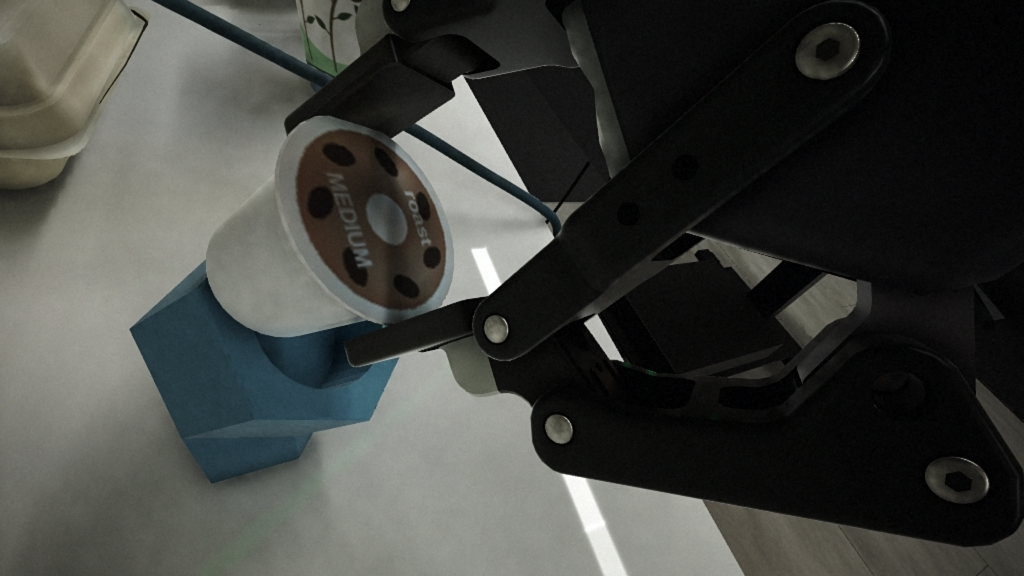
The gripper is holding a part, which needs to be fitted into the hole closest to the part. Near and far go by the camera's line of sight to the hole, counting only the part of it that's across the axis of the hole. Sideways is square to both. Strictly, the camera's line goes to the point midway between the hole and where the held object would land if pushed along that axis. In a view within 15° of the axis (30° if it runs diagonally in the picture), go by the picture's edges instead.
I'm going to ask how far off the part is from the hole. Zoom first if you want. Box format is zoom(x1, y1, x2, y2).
zoom(10, 6, 580, 576)
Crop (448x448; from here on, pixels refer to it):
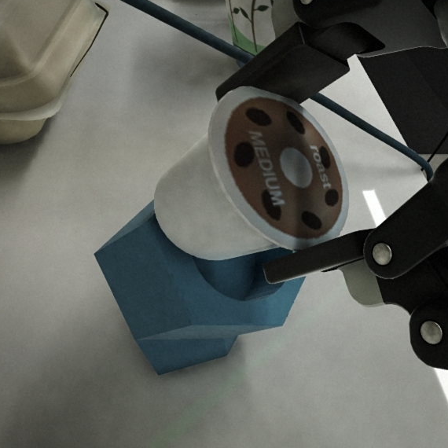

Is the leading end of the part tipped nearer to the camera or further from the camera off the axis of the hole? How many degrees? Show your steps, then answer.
If it were straight, the part would be seen about 36° from end-on
It's seen about 36° from end-on
Its tail end leans 36 - 36 = 0°
Answer: 0°

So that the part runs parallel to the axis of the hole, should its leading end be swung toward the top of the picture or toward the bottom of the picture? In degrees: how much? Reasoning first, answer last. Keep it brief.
Leading end at (208, 211)
30 mm back along its center line: (263, 183)
If it were straight, that would be at (261, 182)
The difference has a component of 1.3 px toward the bottom of the picture
At about 3.25 px/mm, that's 1.3 / 3.25 = 0.4 mm
Its tail end leans asin(0.4 / 30) = 1° that way, so its leading end points toward the top of the picture
Answer: down, 1°

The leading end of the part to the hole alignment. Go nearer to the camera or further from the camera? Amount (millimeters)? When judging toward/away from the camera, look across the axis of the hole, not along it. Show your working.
Leading end at (208, 211), hole at (248, 244)
Gap along the axis ≈ 2.6 mm
Pushed straight in, it lands at (204, 213)
Its miss has a component of 22.0 px nearer to the camera
Scale that way ≈ 2.32 px/mm
Offset = 22.0 / 2.32 = 9.5 mm
Answer: further, 9.5 mm

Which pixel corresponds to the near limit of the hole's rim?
(198, 271)

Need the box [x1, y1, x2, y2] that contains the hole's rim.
[189, 191, 292, 300]

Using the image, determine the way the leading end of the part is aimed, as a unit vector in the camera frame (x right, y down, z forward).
[-0.83, 0.28, 0.47]

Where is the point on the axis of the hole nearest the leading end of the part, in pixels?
(252, 242)

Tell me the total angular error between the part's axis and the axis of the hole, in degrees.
1°
